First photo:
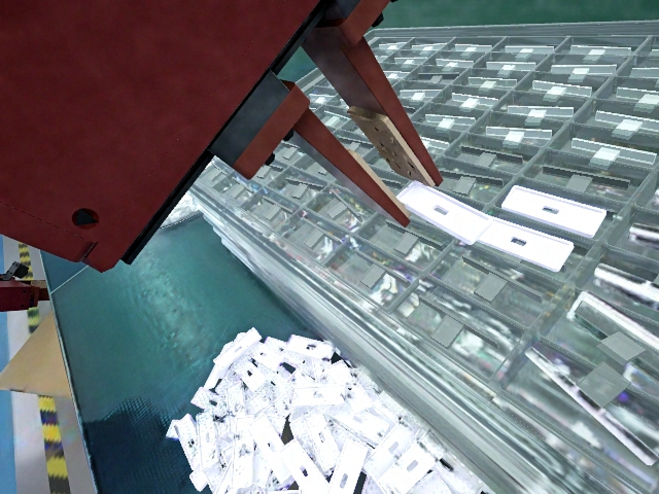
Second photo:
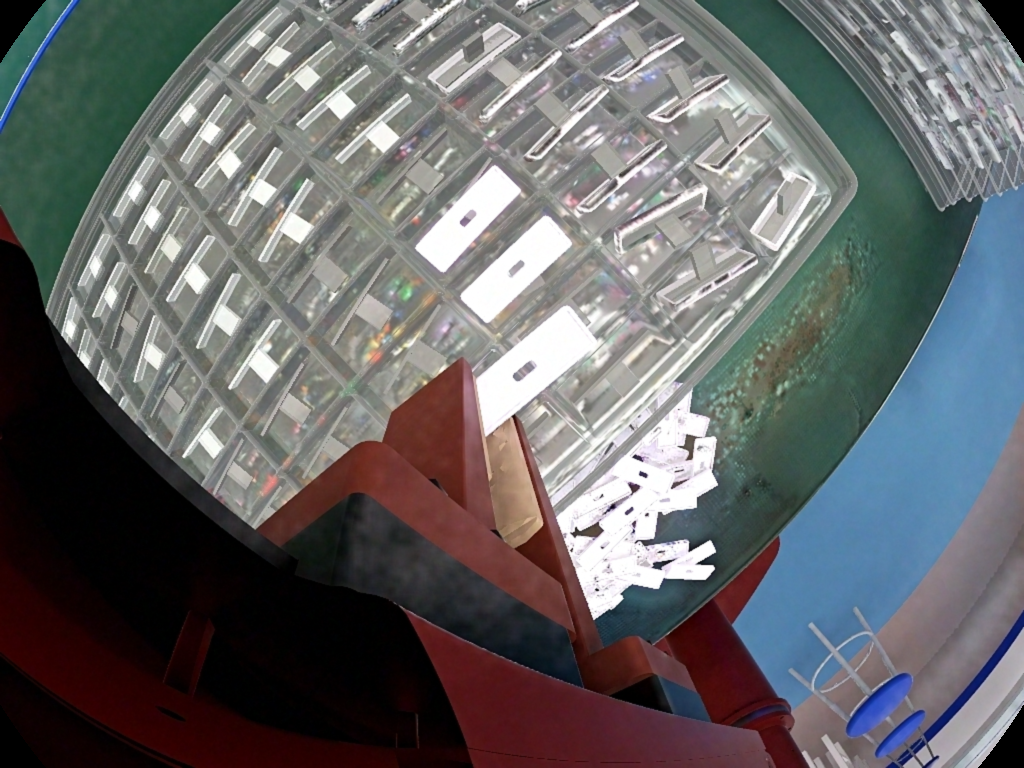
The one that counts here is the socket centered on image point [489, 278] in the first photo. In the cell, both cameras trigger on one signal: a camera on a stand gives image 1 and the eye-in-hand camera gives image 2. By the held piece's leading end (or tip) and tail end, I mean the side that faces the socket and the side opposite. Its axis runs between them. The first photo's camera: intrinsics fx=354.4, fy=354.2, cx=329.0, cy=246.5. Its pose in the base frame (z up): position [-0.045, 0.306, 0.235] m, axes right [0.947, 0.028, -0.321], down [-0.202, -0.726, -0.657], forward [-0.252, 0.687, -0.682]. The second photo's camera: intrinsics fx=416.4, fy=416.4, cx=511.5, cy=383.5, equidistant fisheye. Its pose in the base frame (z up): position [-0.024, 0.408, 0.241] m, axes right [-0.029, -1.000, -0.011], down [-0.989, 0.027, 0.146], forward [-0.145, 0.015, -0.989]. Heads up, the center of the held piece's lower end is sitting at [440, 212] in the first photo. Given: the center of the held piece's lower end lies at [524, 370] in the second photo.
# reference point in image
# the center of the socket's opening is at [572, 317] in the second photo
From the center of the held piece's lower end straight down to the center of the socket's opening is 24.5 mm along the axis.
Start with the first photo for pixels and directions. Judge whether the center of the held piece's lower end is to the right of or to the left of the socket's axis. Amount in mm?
Left, 15 mm

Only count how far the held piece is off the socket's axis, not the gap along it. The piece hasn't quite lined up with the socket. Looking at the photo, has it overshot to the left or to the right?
It has overshot to the left.

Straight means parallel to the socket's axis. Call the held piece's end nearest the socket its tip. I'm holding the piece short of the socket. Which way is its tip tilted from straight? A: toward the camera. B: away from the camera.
B

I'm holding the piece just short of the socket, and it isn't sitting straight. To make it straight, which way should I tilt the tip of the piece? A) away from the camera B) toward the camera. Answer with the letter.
B

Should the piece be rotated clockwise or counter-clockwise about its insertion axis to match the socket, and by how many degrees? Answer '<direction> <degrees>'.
counter-clockwise 5

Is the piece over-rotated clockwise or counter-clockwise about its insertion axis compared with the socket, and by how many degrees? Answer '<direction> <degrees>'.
clockwise 5

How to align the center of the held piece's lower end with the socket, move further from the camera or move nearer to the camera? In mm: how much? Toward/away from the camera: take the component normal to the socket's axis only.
Nearer, 13 mm

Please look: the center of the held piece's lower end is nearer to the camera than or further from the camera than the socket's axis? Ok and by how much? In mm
Further, 13 mm
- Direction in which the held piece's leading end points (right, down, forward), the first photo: [0.34, 0.59, 0.74]
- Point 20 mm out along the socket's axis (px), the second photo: [583, 316]
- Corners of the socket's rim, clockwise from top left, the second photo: [498, 340], [595, 246], [643, 296], [548, 390]
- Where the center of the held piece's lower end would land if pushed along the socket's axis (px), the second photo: [522, 361]
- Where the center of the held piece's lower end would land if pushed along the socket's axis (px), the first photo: [447, 255]

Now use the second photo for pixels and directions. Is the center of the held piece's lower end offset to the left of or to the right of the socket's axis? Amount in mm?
Left, 15 mm

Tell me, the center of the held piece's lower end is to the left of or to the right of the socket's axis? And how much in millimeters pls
Left, 15 mm
